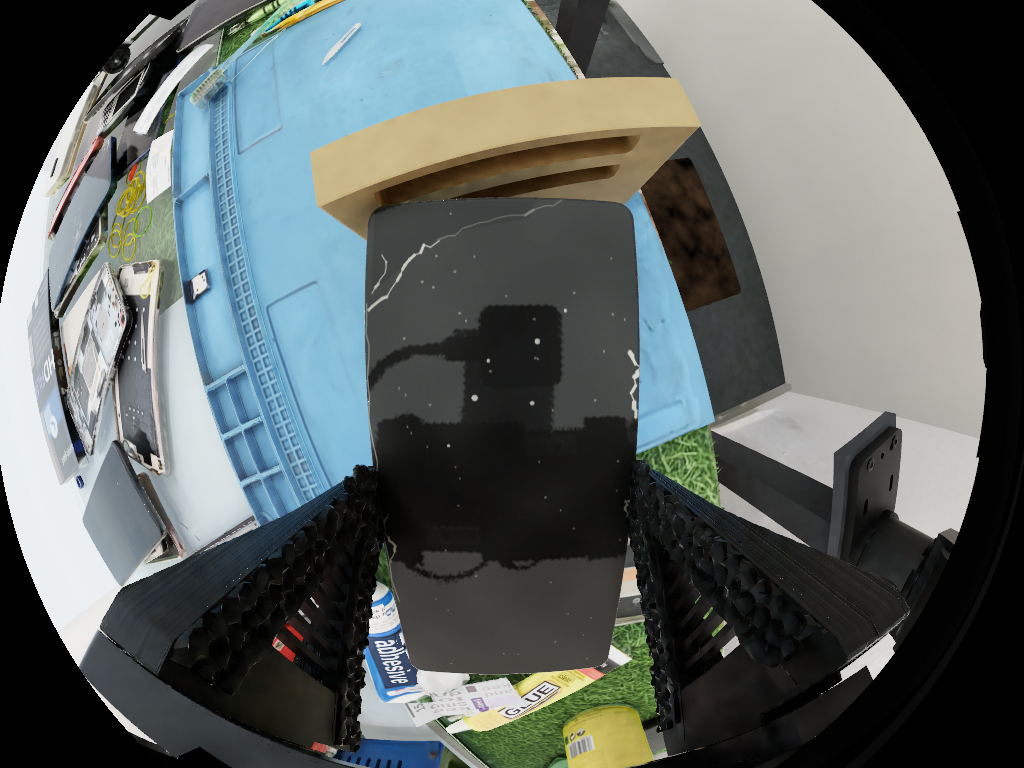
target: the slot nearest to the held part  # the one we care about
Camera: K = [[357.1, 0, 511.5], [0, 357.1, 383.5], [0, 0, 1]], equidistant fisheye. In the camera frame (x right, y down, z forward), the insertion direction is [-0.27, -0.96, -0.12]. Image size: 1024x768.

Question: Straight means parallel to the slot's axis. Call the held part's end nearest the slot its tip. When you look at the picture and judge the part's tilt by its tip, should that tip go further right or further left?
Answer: The tip should go further left.
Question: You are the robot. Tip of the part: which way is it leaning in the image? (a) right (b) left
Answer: a
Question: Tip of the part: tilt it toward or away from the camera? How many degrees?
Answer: Toward, 3.4°
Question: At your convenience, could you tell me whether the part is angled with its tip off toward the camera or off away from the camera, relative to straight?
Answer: Away
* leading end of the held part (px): [500, 201]
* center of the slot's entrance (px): [511, 162]
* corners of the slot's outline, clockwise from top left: [371, 194], [643, 134], [630, 152], [384, 208]
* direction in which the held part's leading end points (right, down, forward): [-0.01, -1.00, -0.10]
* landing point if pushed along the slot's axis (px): [491, 170]
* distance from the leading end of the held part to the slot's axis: 6 mm
